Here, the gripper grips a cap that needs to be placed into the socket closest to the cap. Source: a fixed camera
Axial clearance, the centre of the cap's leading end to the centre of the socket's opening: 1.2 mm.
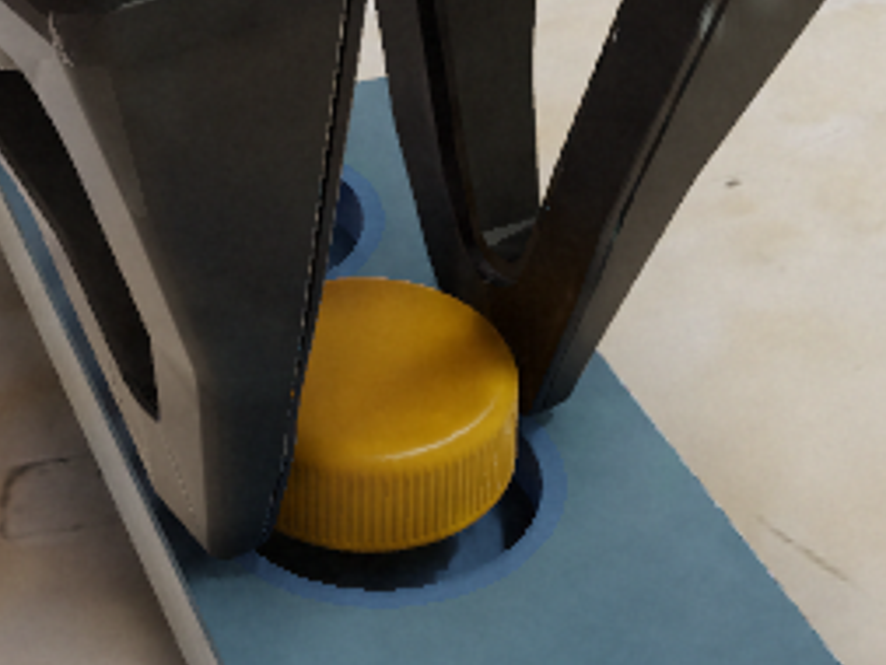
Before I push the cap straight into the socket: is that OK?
Not yet. Swing the cap's top 2.6° to the left and 2.8° away from the viewer, pivoting on its leading end. Move the cap 1.6 mm to the right and 3.8 mm toward the viewer. Then guide it straight in.
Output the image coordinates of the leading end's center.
[365, 447]
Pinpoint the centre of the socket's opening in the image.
[382, 480]
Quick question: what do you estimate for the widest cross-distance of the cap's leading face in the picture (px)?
299 px
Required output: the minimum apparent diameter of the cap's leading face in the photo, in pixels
200 px
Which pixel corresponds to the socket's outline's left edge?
[222, 483]
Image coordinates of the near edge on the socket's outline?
[385, 590]
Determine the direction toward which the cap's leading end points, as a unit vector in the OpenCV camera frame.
[-0.03, 0.77, 0.63]
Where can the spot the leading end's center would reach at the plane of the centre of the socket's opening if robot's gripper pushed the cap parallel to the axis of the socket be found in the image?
[365, 456]
